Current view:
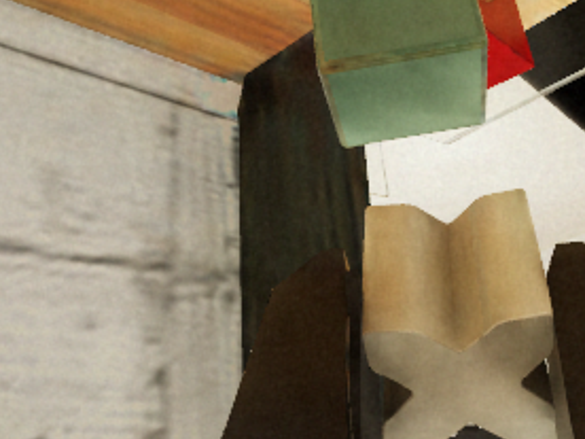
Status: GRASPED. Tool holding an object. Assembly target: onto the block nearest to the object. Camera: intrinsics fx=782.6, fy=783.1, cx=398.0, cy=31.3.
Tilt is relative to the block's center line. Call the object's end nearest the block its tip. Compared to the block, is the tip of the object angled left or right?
Right.
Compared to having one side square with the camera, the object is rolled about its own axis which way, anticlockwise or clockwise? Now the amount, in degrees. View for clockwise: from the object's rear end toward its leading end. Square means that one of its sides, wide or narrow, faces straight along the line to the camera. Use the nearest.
Anticlockwise, 1.0 degrees
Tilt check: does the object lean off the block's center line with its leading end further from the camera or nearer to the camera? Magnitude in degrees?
Further, 27.9 degrees
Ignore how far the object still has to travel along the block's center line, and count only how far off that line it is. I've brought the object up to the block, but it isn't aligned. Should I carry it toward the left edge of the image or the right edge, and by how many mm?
The left edge, 2 mm
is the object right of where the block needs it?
yes
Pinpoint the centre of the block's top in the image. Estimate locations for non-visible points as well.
(409, 101)
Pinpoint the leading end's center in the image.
(451, 256)
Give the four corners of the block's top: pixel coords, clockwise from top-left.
(316, 70), (490, 41), (487, 126), (341, 151)
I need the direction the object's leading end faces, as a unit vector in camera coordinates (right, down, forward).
[-0.01, -0.46, 0.89]
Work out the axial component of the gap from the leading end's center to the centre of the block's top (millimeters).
29 mm
